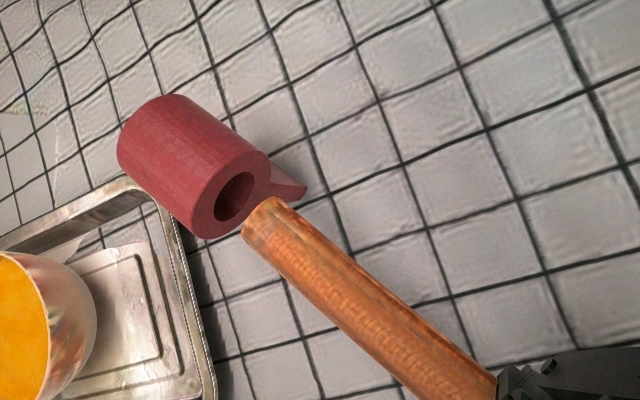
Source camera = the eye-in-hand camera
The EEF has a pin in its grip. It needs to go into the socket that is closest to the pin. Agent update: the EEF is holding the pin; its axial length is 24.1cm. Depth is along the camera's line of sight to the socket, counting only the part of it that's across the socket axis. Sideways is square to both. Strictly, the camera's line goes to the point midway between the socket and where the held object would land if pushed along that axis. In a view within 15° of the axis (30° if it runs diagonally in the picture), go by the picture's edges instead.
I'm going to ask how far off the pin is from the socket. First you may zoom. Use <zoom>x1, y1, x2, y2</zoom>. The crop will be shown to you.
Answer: <zoom>140, 100, 430, 390</zoom>
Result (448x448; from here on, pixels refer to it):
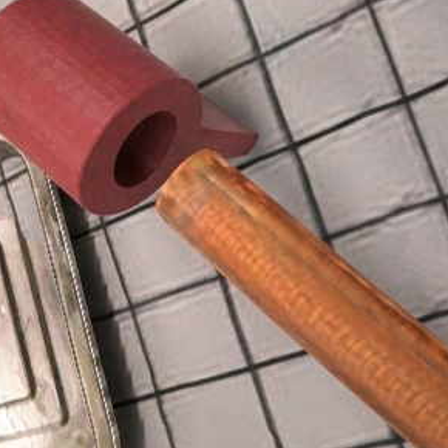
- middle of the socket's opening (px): (146, 150)
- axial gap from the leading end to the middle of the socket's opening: 16 mm
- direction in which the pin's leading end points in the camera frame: [-0.76, -0.61, 0.25]
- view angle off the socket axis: 61 deg
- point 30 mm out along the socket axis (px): (218, 208)
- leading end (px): (182, 180)
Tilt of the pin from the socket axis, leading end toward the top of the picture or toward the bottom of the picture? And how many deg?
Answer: 1 deg up
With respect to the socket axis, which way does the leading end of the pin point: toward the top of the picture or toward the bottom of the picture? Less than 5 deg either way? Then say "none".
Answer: none
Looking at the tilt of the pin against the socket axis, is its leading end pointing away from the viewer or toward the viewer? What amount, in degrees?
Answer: 6 deg toward
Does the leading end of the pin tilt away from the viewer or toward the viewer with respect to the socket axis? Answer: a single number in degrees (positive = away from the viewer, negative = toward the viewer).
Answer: -6
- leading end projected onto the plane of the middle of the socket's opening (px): (145, 150)
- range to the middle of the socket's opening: 20.1 cm
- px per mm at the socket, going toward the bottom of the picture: 3.4
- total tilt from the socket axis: 6 deg
